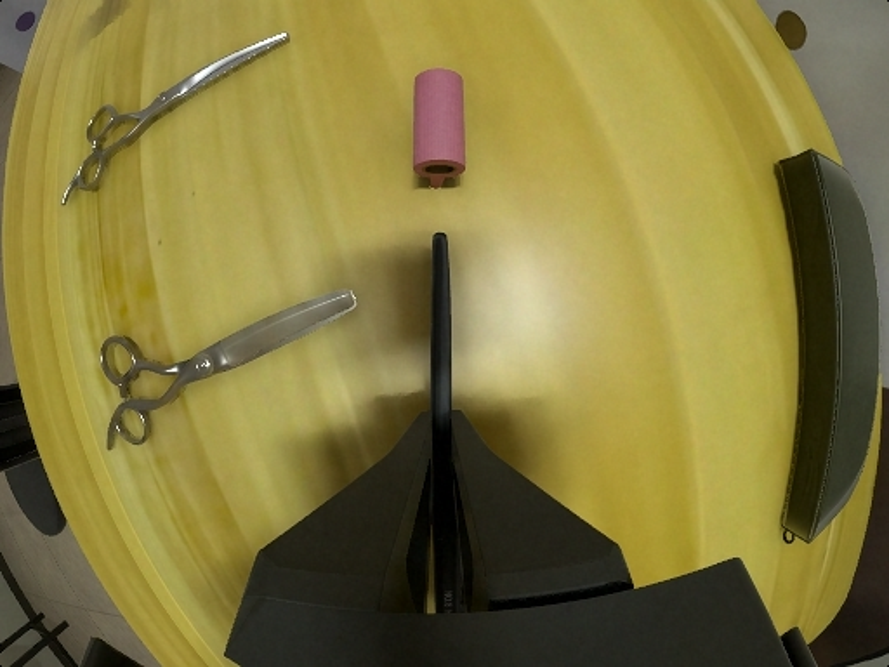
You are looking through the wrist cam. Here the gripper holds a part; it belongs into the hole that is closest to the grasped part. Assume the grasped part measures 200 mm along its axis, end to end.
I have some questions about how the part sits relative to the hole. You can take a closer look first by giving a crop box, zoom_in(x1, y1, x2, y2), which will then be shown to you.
zoom_in(330, 110, 560, 340)
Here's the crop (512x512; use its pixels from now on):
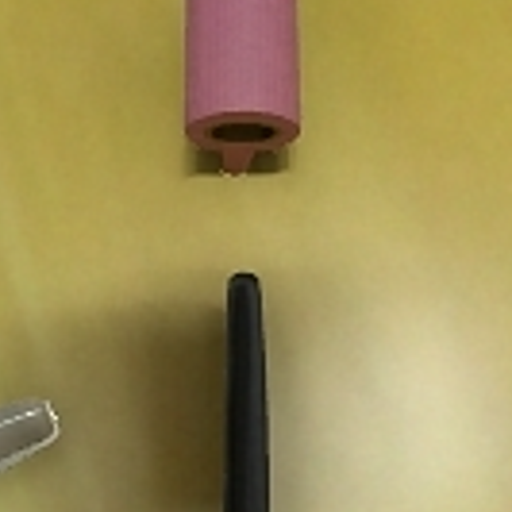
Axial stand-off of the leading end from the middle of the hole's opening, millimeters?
24.1 mm
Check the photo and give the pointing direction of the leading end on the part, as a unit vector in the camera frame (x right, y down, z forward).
[0.00, -1.00, -0.04]
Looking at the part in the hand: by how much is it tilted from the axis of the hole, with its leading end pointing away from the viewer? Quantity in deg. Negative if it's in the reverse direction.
1
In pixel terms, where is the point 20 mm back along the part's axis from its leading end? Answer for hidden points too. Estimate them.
[243, 414]
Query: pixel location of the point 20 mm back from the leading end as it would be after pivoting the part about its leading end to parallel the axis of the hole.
[245, 414]
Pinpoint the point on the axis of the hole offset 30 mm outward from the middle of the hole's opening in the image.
[244, 322]
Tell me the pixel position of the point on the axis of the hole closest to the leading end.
[244, 283]
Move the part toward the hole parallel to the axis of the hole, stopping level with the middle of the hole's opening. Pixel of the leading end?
[242, 113]
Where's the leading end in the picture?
[244, 272]
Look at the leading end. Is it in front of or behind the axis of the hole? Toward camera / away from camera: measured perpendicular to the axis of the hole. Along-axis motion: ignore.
in front
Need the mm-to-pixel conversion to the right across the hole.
6.5
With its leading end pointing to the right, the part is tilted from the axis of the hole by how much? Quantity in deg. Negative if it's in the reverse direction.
1
